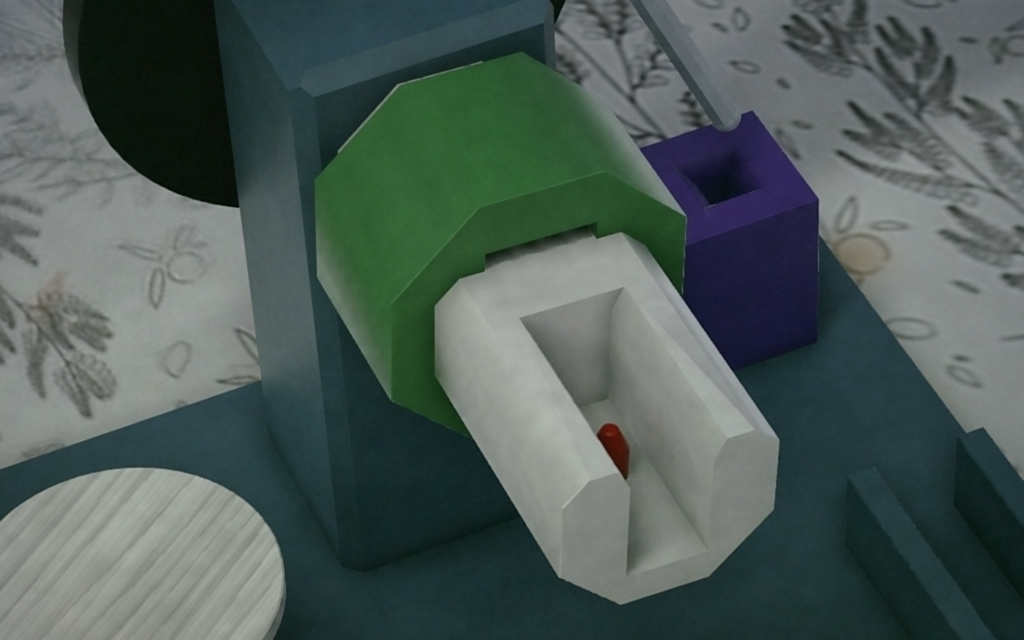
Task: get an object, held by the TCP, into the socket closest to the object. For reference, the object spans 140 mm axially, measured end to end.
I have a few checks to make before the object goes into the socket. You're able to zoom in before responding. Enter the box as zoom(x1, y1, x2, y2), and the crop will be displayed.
zoom(660, 20, 960, 320)
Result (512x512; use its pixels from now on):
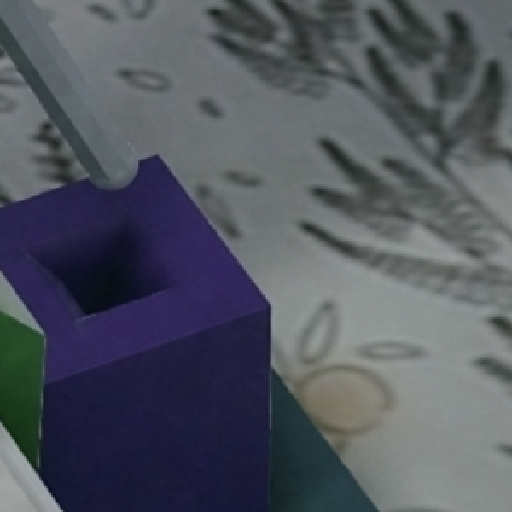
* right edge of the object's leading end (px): (143, 172)

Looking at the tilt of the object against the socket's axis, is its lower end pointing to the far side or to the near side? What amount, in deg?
10 deg to the far side

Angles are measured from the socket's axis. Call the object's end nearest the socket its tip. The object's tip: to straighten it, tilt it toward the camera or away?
Toward, by 10°.
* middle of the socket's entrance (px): (101, 266)
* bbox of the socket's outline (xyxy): [27, 216, 175, 317]
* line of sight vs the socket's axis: 47 deg
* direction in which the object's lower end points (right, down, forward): [0.42, 0.53, 0.74]
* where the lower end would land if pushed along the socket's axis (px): (121, 268)
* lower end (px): (121, 178)

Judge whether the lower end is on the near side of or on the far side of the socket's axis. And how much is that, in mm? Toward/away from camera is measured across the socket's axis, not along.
0.3 mm to the near side
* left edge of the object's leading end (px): (99, 184)
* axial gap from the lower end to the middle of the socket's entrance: 12.3 mm
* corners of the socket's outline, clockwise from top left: (27, 249), (126, 216), (175, 283), (75, 317)
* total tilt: 24 deg
